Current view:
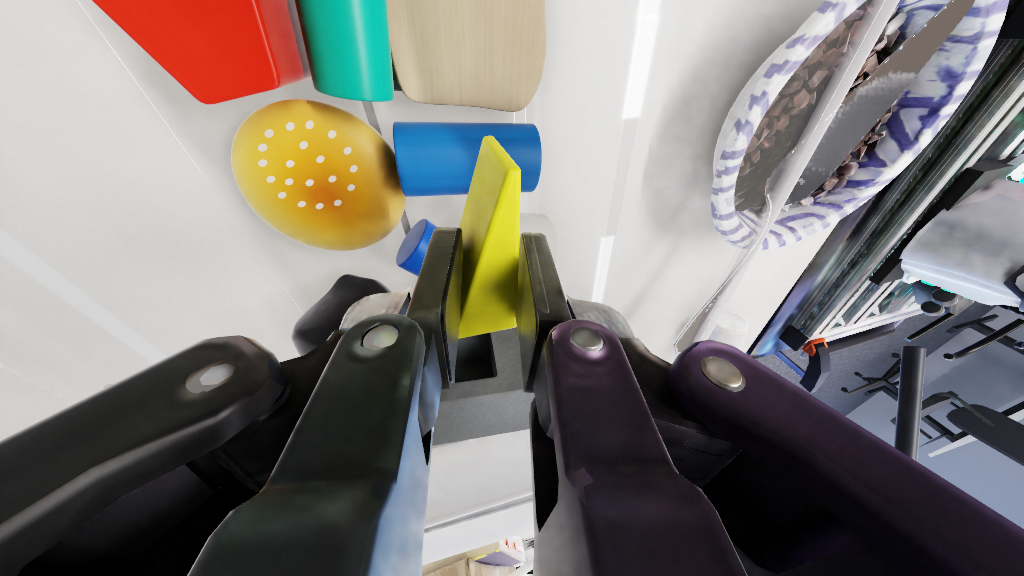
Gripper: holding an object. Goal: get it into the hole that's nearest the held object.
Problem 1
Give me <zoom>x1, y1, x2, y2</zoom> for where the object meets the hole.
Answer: <zoom>160, 80, 650, 570</zoom>
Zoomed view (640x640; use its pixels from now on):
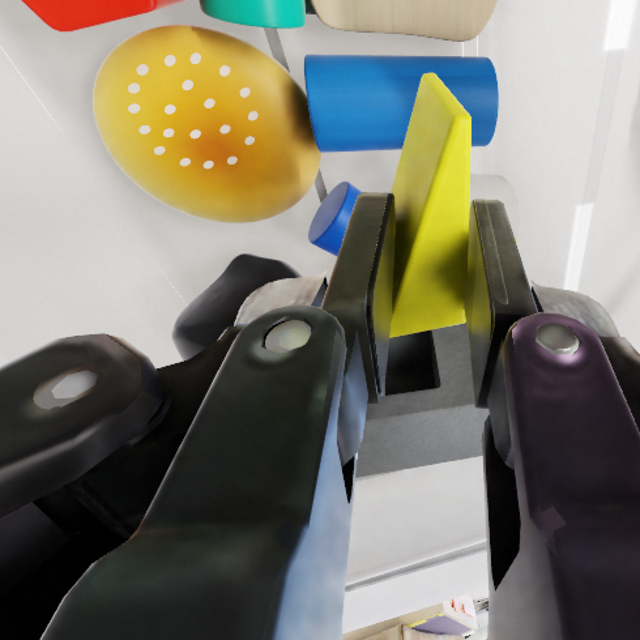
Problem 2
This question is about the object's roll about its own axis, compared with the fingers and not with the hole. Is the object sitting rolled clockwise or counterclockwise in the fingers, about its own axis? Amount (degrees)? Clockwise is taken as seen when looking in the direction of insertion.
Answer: 11° counterclockwise
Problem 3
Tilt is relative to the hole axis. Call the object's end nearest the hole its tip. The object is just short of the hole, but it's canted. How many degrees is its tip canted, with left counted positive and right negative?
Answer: -2°
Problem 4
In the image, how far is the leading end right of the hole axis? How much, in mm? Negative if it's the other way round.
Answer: +4.5
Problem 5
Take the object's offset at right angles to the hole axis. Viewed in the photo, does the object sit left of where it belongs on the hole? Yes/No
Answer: No
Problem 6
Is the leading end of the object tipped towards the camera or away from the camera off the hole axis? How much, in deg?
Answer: 0°
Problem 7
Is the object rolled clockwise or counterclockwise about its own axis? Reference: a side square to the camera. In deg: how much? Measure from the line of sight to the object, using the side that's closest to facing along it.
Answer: 4° counterclockwise
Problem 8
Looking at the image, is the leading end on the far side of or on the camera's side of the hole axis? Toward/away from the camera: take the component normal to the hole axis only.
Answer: Camera's side
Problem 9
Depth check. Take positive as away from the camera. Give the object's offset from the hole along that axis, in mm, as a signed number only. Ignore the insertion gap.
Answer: -18.5
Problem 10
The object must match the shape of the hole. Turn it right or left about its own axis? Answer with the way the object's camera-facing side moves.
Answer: Left
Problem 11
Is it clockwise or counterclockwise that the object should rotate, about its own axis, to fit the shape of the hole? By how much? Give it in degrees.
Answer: 4° clockwise
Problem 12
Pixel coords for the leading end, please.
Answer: (415, 289)
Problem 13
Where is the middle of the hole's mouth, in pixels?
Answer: (406, 355)
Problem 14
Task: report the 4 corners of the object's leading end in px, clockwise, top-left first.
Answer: (372, 260), (440, 249), (467, 324), (382, 341)
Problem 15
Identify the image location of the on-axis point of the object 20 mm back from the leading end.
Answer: (407, 223)
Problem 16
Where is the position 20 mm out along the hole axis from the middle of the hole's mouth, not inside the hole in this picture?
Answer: (402, 317)
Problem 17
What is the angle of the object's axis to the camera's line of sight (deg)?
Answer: 48
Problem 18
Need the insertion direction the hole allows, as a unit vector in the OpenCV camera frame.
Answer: [-0.01, 0.78, 0.63]
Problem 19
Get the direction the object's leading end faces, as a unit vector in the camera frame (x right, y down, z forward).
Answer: [0.01, 0.77, 0.64]
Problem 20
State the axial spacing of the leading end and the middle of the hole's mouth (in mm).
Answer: 48.2
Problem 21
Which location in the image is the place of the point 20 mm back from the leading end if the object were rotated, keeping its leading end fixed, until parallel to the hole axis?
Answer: (410, 222)
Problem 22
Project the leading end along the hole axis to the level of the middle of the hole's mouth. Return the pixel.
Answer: (423, 397)
